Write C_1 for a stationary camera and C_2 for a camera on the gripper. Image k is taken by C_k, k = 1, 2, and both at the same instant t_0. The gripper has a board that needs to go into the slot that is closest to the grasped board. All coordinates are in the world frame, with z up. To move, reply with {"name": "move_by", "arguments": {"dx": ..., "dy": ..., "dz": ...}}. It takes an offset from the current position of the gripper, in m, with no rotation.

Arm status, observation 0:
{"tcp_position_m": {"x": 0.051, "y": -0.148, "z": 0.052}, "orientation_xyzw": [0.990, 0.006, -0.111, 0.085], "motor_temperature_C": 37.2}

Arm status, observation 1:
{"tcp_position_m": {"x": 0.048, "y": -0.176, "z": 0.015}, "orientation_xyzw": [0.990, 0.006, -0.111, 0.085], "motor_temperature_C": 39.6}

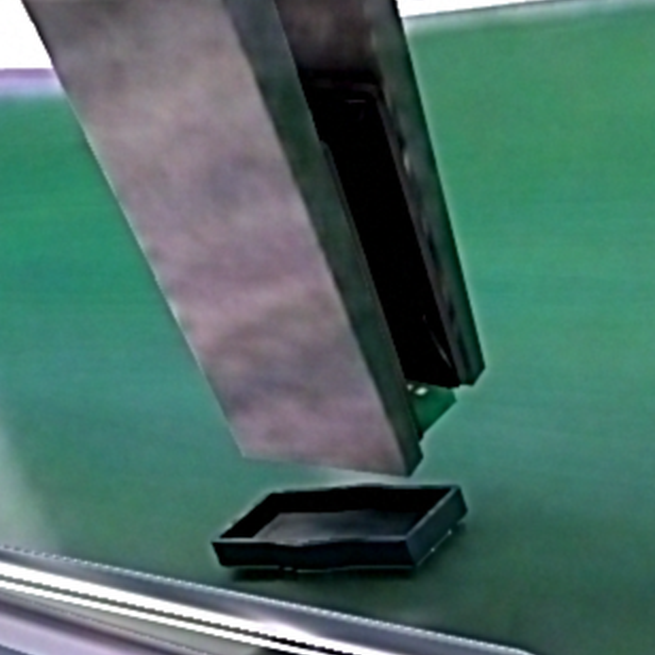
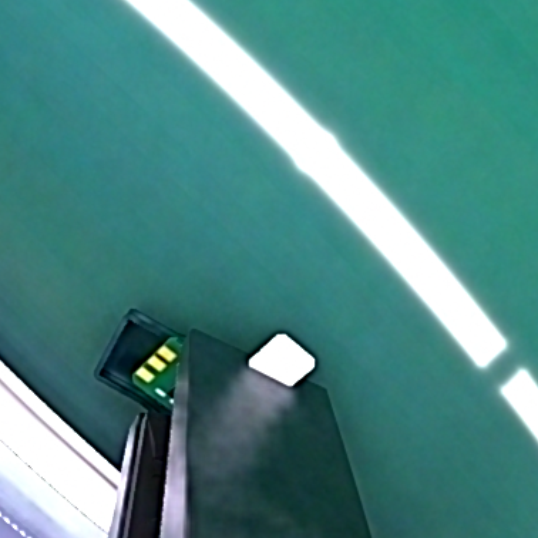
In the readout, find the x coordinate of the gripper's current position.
0.048
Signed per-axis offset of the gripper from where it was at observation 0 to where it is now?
{"x": -0.003, "y": -0.028, "z": -0.037}
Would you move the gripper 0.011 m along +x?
{"name": "move_by", "arguments": {"dx": 0.011, "dy": 0.000, "dz": 0.000}}
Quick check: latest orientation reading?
[0.990, 0.006, -0.111, 0.085]
